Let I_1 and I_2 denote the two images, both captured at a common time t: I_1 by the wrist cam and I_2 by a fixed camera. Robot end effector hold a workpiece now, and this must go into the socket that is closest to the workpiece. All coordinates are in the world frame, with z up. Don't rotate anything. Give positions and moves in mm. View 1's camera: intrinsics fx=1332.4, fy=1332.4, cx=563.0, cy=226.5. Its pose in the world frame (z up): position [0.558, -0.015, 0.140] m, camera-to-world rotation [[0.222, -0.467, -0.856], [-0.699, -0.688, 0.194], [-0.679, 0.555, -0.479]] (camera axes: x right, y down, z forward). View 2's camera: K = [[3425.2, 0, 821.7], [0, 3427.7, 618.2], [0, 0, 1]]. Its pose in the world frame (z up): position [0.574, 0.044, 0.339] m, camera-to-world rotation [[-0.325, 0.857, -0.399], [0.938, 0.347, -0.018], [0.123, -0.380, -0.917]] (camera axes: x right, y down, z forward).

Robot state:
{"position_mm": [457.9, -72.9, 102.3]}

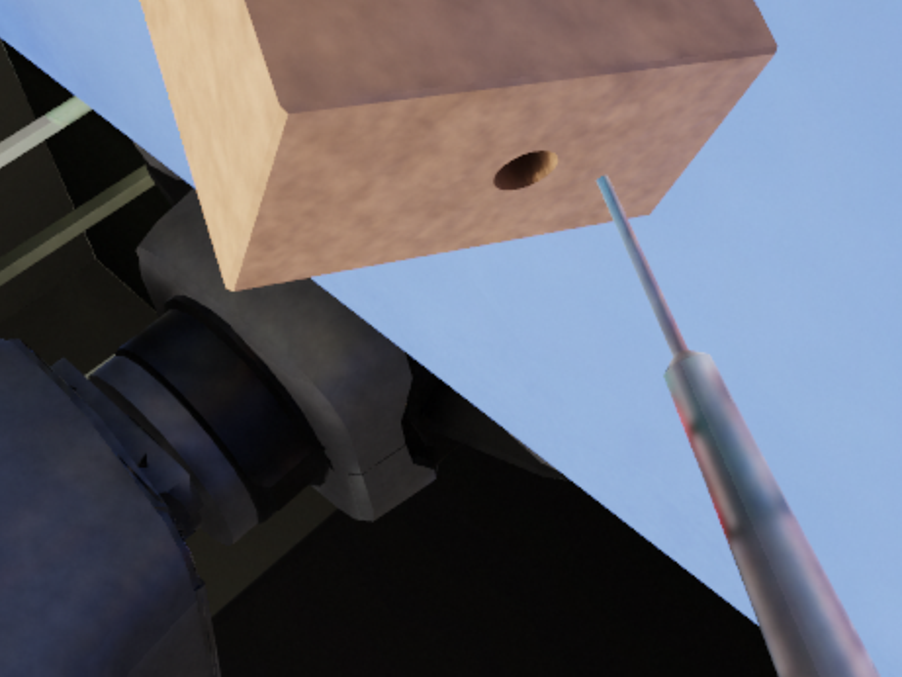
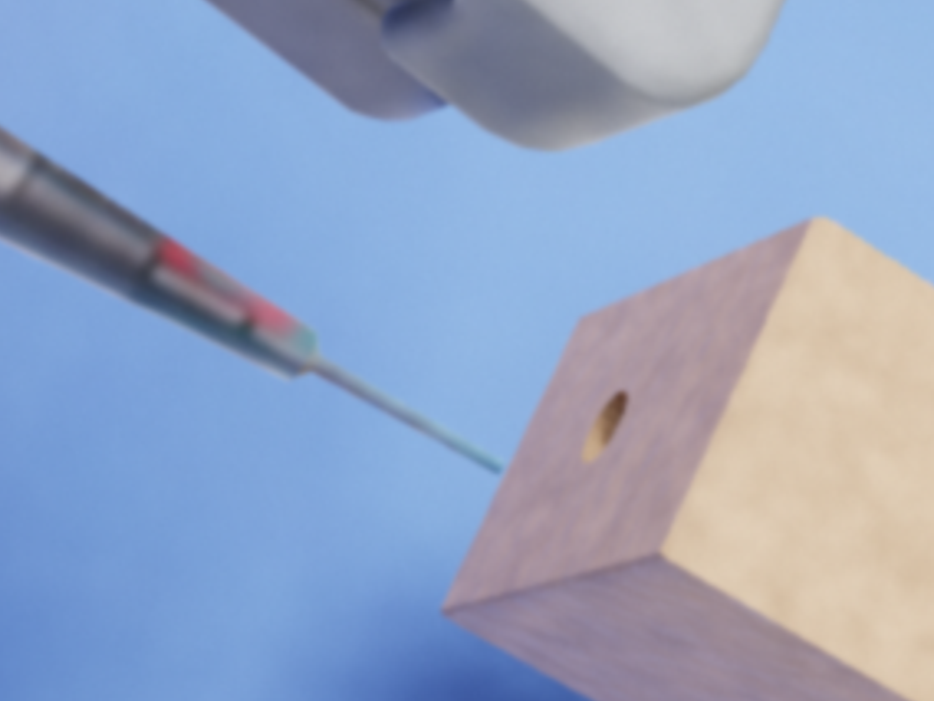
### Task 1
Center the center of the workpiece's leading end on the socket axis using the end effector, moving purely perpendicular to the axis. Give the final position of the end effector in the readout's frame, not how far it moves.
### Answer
[451.6, -71.2, 106.1]
